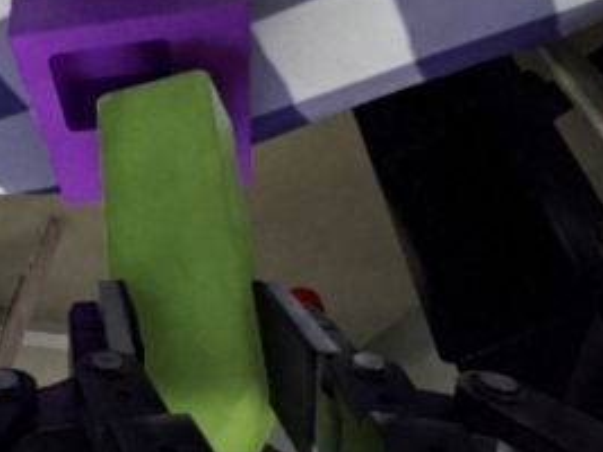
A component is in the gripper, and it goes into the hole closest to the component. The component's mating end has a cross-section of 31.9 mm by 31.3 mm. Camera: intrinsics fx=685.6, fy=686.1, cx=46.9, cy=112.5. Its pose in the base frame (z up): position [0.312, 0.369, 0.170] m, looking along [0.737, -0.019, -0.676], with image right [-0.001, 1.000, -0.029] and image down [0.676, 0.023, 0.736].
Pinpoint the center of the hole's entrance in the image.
[115, 88]
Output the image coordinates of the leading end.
[164, 105]
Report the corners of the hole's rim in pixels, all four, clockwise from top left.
[45, 55], [168, 37], [178, 119], [68, 132]
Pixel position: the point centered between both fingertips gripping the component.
[185, 319]
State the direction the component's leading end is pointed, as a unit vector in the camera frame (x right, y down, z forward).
[-0.02, -0.85, 0.52]
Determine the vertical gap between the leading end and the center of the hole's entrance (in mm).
6.7 mm
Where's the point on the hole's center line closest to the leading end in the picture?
[115, 105]
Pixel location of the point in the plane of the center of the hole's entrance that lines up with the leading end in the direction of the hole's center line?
[162, 89]
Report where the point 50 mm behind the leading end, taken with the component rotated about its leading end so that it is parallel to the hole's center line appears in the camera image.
[182, 257]
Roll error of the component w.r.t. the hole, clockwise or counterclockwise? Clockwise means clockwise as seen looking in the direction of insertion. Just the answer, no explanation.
Counterclockwise
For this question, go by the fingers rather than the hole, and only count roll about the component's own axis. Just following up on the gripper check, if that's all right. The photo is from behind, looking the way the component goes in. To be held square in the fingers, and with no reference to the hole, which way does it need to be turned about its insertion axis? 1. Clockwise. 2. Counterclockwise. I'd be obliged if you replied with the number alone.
1
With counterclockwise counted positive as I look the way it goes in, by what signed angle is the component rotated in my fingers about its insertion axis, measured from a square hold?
26°
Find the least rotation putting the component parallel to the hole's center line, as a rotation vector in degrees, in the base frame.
[3, -11, 0]
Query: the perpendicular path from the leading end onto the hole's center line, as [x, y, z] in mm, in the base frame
[0.2, -14.0, 0.0]
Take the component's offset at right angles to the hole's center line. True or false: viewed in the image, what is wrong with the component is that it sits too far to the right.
True
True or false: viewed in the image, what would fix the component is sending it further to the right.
False
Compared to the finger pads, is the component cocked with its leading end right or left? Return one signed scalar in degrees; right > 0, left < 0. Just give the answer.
-1
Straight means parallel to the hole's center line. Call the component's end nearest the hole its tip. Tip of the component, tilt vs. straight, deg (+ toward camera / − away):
11°
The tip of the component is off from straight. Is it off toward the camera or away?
toward
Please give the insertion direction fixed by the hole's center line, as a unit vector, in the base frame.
[0.00, 0.00, -1.00]
